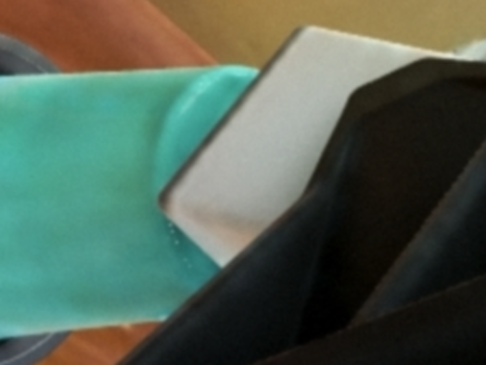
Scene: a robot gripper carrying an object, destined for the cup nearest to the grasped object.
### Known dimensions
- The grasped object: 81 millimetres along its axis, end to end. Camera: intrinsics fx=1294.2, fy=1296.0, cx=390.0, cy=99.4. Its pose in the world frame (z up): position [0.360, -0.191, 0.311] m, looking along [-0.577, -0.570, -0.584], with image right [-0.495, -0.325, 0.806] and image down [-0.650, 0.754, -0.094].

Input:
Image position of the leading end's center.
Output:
(301, 184)
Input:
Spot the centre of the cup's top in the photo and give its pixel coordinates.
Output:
(252, 187)
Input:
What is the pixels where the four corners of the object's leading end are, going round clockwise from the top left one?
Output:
(300, 19), (433, 169), (302, 345), (149, 201)
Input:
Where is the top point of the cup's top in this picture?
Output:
(243, 64)
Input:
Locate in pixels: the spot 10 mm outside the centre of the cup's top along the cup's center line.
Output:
(301, 183)
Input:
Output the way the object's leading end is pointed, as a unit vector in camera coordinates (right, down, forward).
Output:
[-0.57, -0.08, 0.82]
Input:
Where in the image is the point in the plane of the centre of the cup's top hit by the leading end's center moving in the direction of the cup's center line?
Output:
(252, 187)
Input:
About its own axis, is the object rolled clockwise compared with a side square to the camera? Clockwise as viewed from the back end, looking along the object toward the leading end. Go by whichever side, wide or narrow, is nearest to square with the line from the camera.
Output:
Yes
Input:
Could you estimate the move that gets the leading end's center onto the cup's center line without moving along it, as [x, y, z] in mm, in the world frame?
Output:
[0.1, -0.1, 0.0]
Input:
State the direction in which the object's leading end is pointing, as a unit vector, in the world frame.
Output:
[-0.13, -0.34, -0.93]
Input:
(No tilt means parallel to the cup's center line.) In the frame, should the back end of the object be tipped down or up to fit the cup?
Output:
up
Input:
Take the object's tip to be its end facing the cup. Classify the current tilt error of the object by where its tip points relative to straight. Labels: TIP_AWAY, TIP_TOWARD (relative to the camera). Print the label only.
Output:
TIP_AWAY
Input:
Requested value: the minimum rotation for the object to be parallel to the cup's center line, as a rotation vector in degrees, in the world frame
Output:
[20, -8, 0]
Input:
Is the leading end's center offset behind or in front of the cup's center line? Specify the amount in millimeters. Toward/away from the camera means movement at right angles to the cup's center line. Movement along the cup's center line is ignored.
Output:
0 mm
